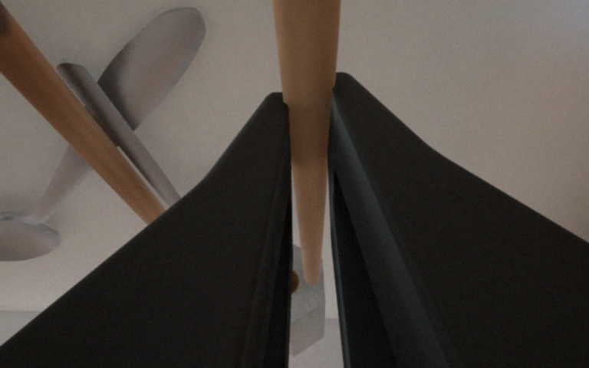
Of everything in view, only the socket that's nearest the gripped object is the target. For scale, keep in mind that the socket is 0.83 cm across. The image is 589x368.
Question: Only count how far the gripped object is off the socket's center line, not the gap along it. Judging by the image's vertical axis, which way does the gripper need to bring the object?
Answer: Up
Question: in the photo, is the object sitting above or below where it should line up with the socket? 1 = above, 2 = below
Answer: 2
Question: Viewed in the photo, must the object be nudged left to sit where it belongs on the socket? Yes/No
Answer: Yes
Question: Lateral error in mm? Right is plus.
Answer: 8.6 mm
